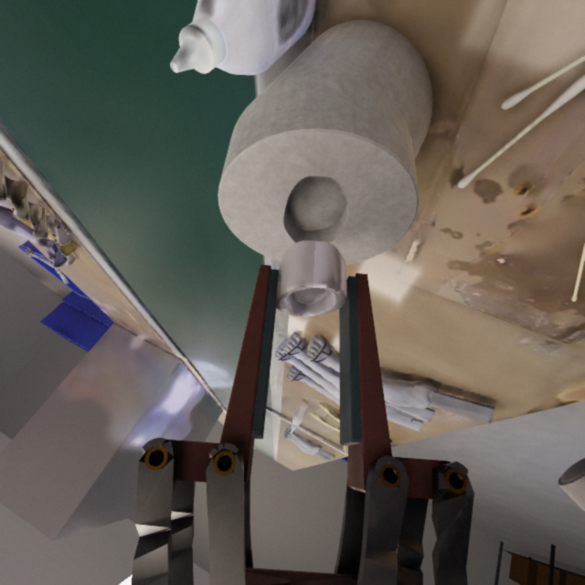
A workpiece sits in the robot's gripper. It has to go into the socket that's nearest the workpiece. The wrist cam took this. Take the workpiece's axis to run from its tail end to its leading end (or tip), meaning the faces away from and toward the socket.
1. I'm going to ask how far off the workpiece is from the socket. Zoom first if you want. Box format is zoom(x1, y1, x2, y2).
zoom(180, 100, 430, 350)
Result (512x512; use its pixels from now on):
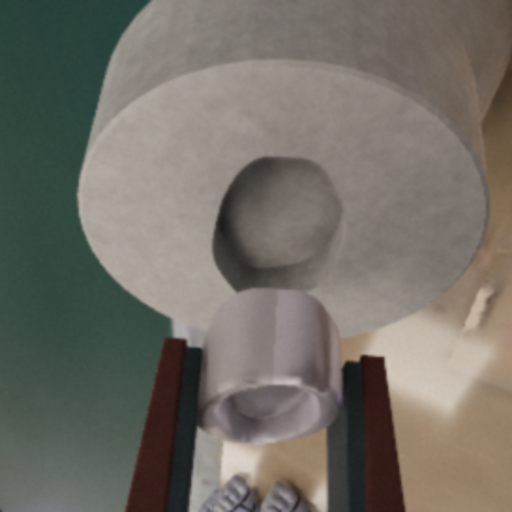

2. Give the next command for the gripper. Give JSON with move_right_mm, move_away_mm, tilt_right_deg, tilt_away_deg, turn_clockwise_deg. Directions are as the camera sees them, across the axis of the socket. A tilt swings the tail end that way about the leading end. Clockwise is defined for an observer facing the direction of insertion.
{"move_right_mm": 0.1, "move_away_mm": 0.1, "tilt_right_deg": -1, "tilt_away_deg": -6, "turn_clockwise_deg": 0}

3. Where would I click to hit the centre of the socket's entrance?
(277, 240)

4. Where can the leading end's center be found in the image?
(270, 346)

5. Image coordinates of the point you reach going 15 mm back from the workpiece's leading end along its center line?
(266, 415)

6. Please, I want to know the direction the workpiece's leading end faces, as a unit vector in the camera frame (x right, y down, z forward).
[0.07, -0.93, 0.36]

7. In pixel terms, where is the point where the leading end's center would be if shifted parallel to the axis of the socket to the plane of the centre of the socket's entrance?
(277, 240)
